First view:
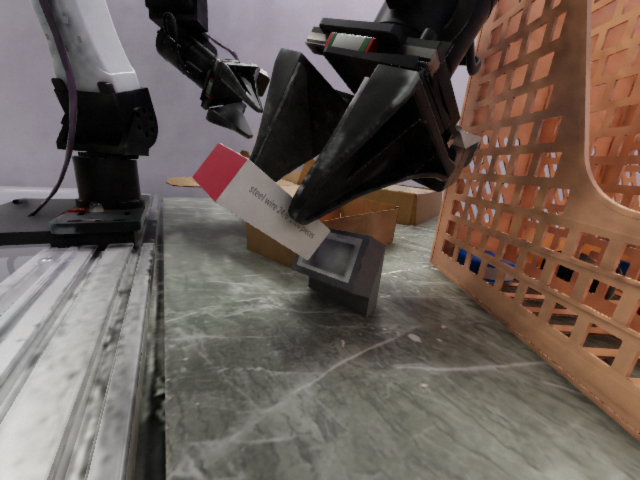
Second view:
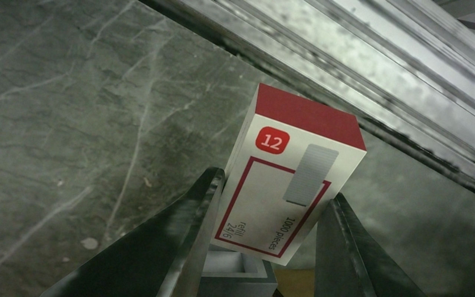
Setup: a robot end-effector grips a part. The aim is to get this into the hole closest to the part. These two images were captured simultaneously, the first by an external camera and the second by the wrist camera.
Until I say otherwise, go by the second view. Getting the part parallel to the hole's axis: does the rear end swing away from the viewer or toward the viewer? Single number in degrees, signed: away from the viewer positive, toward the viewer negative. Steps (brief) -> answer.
If it were straight, the part would be seen about 49° from end-on
It's seen about 41° from end-on
Its rear end leans 49 - 41 = 8° toward the viewer, so its leading end points away from the viewer
So: 8
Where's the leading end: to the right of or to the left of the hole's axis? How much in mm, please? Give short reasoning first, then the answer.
Leading end at [246, 233], hole at [215, 251]
Gap along the axis ≈ 20.6 mm
Pushed straight in, it lands at [234, 263]
Its miss has a component of 21.0 px to the right
Scale that way ≈ 2.03 px/mm
Offset = 21.0 / 2.03 = 10.3 mm
So: 10.3 mm right
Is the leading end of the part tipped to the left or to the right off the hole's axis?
left
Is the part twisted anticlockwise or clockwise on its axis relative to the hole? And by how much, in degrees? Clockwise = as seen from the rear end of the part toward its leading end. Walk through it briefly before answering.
Across its leading end, its midline runs from [207, 221] to [285, 245]
Matched to the hole, that would run from [206, 231] to [284, 235]
So it's rolled about 17° clockwise
So: 17° clockwise
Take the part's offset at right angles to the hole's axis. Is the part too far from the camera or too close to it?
Too close to the camera, by 2.0 mm.
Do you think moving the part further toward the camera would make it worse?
Yes
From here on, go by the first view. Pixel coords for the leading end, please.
[302, 232]
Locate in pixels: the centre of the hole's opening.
[326, 252]
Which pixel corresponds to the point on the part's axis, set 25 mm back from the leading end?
[277, 213]
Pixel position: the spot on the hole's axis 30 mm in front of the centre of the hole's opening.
[298, 240]
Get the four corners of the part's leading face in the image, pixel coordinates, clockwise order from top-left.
[297, 208], [331, 230], [308, 261], [278, 234]
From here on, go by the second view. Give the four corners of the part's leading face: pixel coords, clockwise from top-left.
[211, 203], [285, 226], [285, 266], [201, 241]
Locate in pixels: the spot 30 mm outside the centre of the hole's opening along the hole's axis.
[233, 206]
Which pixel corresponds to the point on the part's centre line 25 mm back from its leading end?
[265, 197]
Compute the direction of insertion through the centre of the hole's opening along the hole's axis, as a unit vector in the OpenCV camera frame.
[-0.29, 0.83, 0.48]
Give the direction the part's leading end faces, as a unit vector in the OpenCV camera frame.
[-0.30, 0.75, 0.59]
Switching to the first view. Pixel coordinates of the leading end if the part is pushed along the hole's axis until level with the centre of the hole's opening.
[321, 241]
